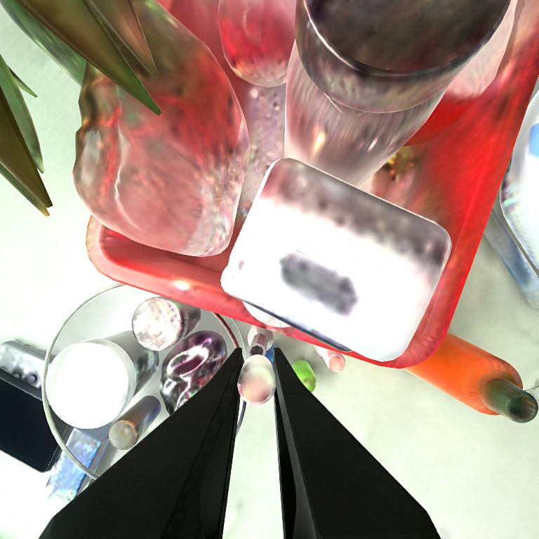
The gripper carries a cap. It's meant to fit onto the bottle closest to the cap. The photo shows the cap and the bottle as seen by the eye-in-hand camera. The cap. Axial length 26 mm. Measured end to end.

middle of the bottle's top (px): (257, 352)
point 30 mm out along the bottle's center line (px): (251, 373)
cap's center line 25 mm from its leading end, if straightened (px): (251, 398)
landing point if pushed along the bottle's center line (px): (262, 348)
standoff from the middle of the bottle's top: 32 mm

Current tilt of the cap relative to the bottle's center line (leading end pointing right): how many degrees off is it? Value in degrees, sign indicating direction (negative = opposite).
-1.9
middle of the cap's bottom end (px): (257, 370)
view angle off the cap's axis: 12.0°
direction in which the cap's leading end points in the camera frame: [-0.05, 0.25, 0.97]

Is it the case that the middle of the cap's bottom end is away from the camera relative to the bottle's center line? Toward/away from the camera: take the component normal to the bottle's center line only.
no

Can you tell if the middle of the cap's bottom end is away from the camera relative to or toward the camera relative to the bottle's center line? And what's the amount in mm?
toward, 3 mm

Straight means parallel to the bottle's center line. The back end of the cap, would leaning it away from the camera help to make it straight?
Yes

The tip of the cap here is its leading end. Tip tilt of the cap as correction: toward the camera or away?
As correction, the tip should be tilted 14.4° toward the camera.
